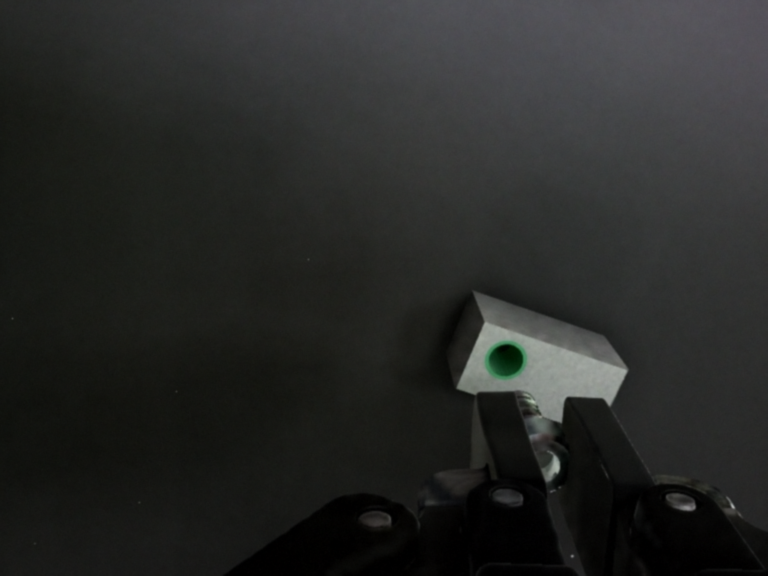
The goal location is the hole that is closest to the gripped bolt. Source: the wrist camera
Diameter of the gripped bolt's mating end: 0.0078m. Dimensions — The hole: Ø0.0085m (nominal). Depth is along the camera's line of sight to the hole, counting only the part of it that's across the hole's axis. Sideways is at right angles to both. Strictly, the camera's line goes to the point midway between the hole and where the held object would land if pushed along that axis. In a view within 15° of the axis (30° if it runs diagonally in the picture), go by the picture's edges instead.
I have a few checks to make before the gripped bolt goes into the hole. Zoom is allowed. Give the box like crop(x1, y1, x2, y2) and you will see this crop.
crop(420, 290, 620, 490)
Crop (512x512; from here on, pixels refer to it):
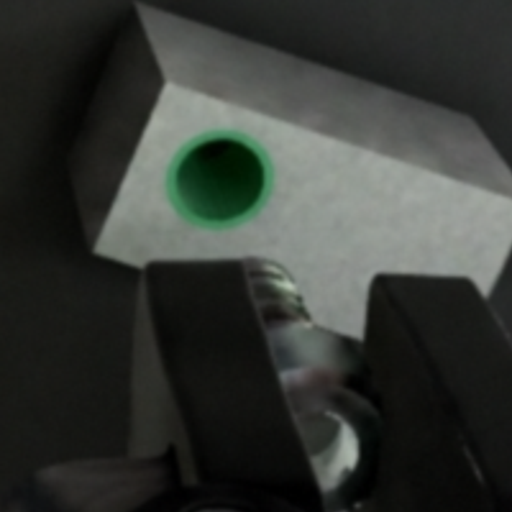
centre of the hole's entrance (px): (220, 180)
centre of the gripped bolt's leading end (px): (249, 300)
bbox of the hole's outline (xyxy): [175, 138, 264, 221]
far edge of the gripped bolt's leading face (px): (265, 340)
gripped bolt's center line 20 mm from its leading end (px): (299, 423)
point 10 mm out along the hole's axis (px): (237, 223)
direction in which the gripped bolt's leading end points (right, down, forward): [-0.04, -0.32, 0.95]
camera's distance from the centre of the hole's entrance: 21.5 cm
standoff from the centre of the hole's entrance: 31.2 mm
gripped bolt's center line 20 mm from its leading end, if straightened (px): (297, 422)
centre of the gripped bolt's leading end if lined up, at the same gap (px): (282, 330)
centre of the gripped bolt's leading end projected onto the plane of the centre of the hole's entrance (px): (191, 153)
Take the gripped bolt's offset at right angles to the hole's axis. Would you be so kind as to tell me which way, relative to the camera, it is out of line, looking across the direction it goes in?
Toward the camera
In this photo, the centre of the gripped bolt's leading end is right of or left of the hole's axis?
left
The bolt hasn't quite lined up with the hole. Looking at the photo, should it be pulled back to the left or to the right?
It should be pulled back to the right.
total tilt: 0°
